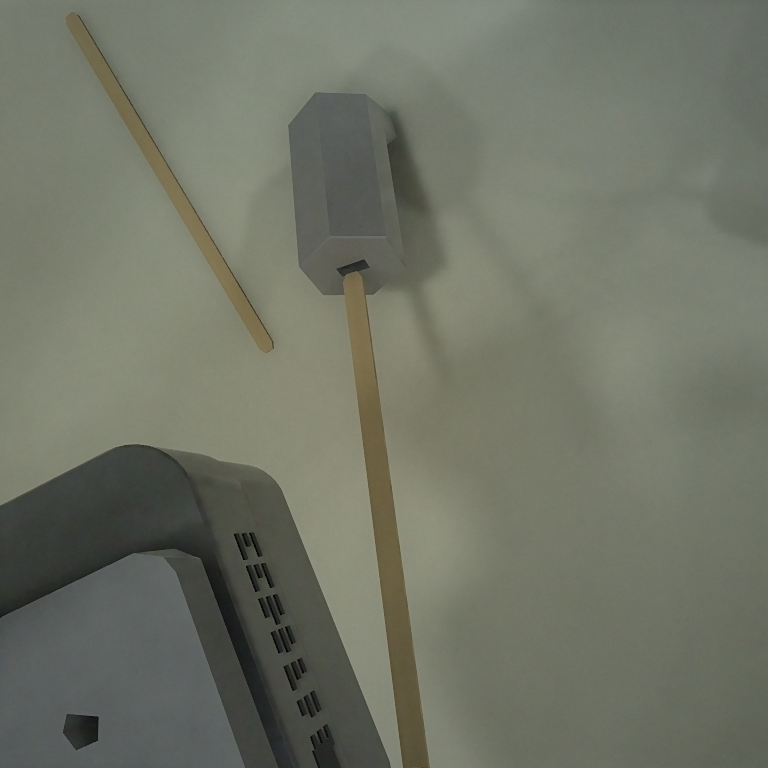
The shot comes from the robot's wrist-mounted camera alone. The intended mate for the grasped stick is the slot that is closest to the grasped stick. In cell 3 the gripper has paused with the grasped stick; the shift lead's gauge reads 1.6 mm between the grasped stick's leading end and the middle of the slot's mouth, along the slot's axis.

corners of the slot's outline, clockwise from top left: (336, 268), (364, 259), (370, 267), (342, 276)
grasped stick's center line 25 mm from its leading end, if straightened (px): (361, 352)
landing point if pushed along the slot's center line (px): (351, 269)
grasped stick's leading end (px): (352, 273)
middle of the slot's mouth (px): (353, 268)
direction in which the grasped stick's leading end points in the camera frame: [-0.13, -0.90, 0.41]

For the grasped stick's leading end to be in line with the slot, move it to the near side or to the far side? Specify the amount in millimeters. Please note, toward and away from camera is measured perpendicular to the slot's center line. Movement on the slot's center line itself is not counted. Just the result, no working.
0 mm
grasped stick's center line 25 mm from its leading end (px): (362, 355)

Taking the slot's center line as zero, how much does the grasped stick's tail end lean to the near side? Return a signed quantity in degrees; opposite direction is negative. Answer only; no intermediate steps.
-5

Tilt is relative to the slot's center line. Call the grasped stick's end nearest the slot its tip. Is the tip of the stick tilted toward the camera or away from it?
toward

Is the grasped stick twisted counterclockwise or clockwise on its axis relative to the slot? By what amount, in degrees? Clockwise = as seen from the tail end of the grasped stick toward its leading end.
2° clockwise
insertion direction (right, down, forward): [-0.11, -0.87, 0.48]

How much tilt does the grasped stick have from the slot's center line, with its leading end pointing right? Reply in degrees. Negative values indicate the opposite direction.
-1

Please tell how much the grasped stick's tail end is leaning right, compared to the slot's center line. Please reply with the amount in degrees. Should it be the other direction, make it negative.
1
